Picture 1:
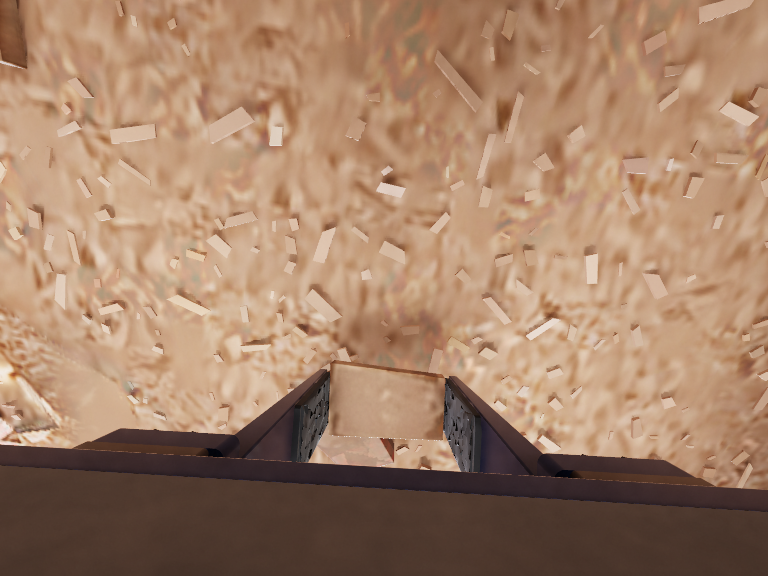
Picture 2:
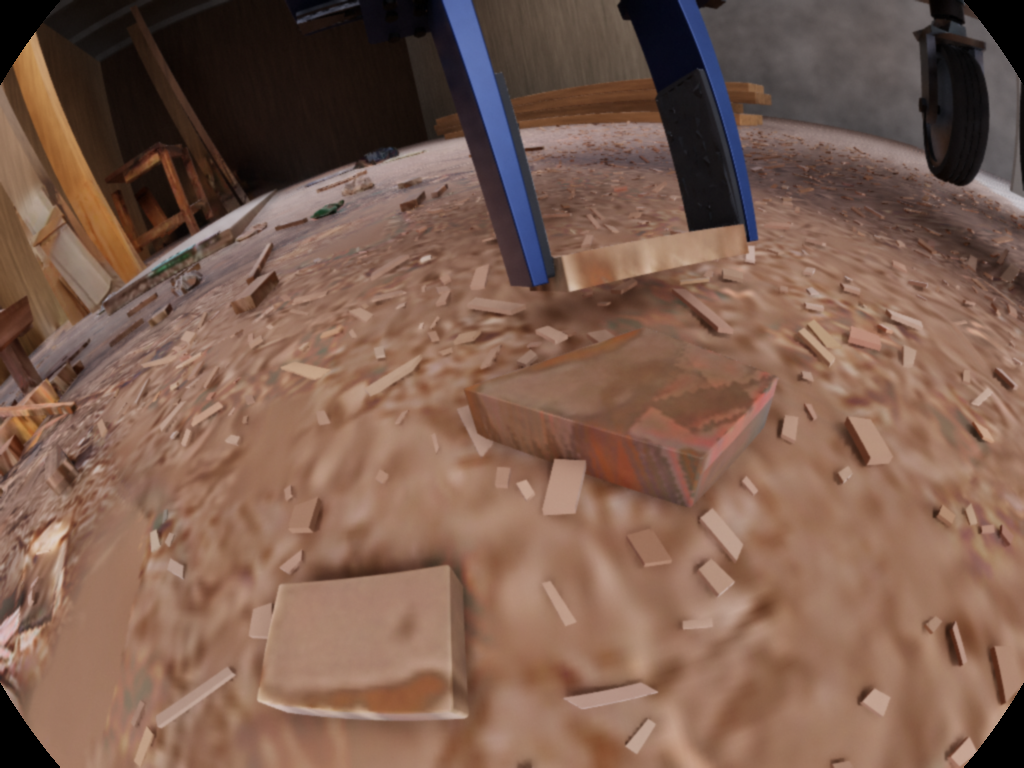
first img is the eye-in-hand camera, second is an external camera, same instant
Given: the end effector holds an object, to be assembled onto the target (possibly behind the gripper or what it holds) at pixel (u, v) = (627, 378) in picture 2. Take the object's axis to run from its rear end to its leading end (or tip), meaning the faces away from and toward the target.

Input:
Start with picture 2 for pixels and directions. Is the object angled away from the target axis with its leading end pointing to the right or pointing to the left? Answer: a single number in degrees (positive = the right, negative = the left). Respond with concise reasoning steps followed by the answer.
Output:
Leading end at (639,270)
10 mm back along its center line: (631,234)
If it were straight, that would be at (637,235)
The difference has a component of 6.2 px to the left
At about 3.7 px/mm, that's 6.2 / 3.7 = 1.7 mm
Its rear end leans asin(1.7 / 10) = 10° that way, so its leading end points to the right
=> 10
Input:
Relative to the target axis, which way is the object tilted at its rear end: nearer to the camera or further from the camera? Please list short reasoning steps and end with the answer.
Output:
If it were straight, the object would be seen about 67° from end-on
It's seen about 86° from end-on
Its rear end leans 86 - 67 = 19° further from the camera, so its leading end points nearer to the camera
=> Further
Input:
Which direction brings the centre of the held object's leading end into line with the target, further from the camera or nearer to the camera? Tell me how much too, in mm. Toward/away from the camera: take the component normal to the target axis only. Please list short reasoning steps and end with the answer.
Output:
Picture 2: leading end at (639,270), target at (627,378)
Picture 1: leading end at (386,396), target at (343,439)
Let g be the gap along the axis, d the offset away from picture 2's camera, and s the offset to the right in picture 2
s ≈ 3.1 mm
In picture 2 it looks 29.6 mm out along the axis: 0.79 g + 0.61 d - 0.01 s = 29.6
In picture 1 it looks -22.6 mm out along the axis: 0.7 g - 0.67 d + 0.23 s = -22.6
Solving: g = 5.9 mm, d = 40.9 mm
=> Nearer, 40.9 mm
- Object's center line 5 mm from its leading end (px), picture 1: (386,399)
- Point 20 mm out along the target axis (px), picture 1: (336,471)
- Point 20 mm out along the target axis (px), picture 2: (625,285)
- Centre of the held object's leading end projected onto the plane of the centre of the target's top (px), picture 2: (639,289)
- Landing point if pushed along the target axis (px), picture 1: (387,389)
